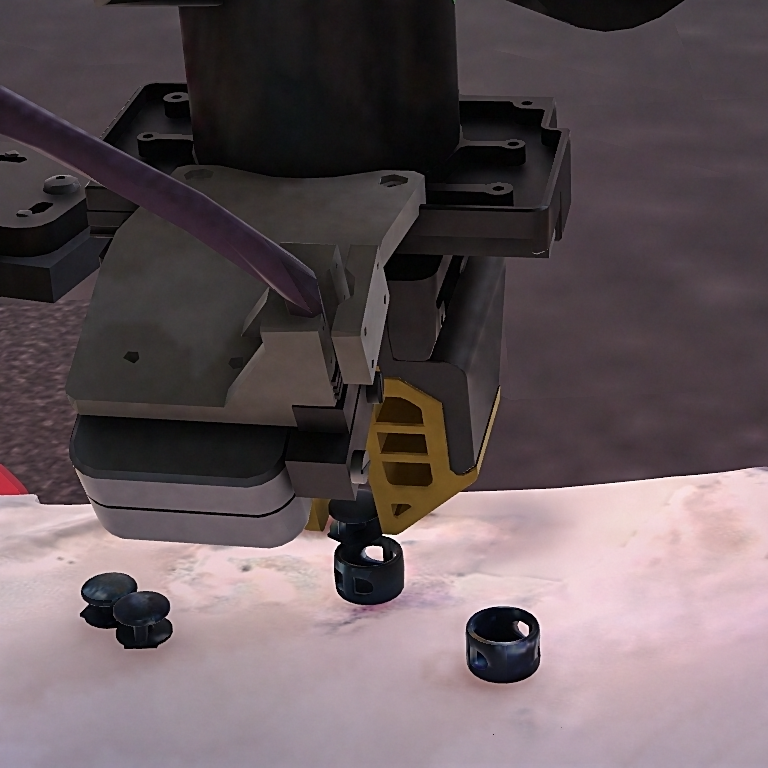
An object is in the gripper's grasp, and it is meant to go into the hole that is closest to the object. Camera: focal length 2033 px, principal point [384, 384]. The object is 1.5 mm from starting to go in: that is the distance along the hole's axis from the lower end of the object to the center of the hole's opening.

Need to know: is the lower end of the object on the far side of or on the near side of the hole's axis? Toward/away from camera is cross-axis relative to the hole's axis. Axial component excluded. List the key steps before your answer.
Leading end at [357, 530], hole at [368, 550]
Gap along the axis ≈ 1.5 mm
Pushed straight in, it lands at [357, 535]
Its miss has a component of 16.0 px to the far side
Scale that way ≈ 2.16 px/mm
Offset = 16.0 / 2.16 = 7.4 mm
So: far side
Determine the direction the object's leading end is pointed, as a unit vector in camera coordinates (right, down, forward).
[0.06, 0.86, 0.50]
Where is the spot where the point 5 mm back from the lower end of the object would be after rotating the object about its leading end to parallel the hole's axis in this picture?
[356, 511]
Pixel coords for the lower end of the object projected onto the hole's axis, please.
[368, 545]
